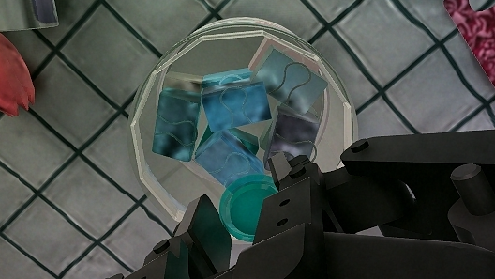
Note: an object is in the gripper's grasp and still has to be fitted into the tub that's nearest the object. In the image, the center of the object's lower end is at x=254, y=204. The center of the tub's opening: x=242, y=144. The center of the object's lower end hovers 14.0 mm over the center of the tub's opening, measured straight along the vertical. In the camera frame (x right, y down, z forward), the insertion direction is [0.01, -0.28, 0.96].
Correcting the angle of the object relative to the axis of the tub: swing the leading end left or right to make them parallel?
Right
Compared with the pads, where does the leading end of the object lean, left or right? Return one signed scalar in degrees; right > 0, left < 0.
0
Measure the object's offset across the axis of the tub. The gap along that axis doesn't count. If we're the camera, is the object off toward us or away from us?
away from us
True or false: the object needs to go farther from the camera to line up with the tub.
False
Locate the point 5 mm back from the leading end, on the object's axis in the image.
x=256, y=211
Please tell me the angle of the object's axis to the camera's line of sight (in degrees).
33 deg
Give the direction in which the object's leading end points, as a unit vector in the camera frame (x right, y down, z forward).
[-0.10, -0.31, 0.94]
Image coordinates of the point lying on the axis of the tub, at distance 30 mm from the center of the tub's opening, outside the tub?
x=242, y=174
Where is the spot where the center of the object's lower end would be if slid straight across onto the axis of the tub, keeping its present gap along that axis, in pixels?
x=242, y=157
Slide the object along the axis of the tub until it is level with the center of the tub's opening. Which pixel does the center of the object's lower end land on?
x=253, y=188
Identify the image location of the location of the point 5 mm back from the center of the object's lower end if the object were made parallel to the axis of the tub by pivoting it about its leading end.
x=255, y=211
